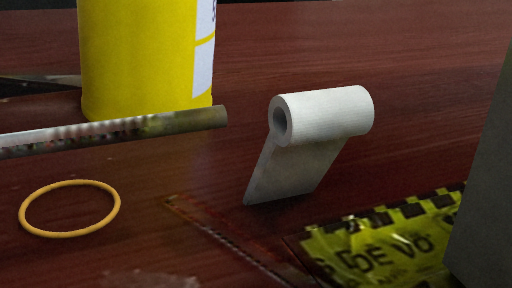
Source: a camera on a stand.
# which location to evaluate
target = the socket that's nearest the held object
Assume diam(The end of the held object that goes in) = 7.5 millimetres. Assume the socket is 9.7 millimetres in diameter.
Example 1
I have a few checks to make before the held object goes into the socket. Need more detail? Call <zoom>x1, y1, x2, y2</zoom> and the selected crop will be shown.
<zoom>120, 40, 310, 230</zoom>
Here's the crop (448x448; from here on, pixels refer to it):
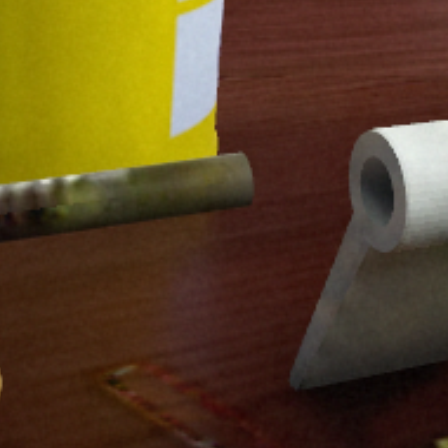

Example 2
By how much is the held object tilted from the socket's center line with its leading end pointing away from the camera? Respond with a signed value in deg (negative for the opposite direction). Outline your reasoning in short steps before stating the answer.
If it were straight, the held object would be seen about 68° from end-on
It's seen about 73° from end-on
Its tail end leans 73 - 68 = 5° away from the camera, so its leading end points toward the camera
Answer: -5

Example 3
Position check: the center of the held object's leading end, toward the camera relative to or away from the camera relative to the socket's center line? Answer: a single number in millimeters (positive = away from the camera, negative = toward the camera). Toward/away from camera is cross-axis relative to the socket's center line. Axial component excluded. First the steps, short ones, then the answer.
Leading end at x=245, y=179, socket at x=376, y=191
Gap along the axis ≈ 15.8 mm
Pushed straight in, it lands at x=348, y=165
Its miss has a component of 24.2 px away from the camera
Scale that way ≈ 3.24 px/mm
Offset = 24.2 / 3.24 = 7.5 mm
Answer: 7.5

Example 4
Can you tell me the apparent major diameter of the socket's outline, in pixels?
72 px

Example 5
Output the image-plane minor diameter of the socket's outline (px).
32 px

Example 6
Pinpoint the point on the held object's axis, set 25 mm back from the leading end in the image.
x=62, y=206

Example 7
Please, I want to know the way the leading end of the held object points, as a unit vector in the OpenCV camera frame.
[0.93, -0.15, 0.34]

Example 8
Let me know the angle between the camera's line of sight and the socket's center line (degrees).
63°

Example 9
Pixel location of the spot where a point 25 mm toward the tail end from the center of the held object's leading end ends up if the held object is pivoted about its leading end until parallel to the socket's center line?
x=65, y=203

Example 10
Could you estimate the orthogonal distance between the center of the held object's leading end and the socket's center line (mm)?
8.5 mm
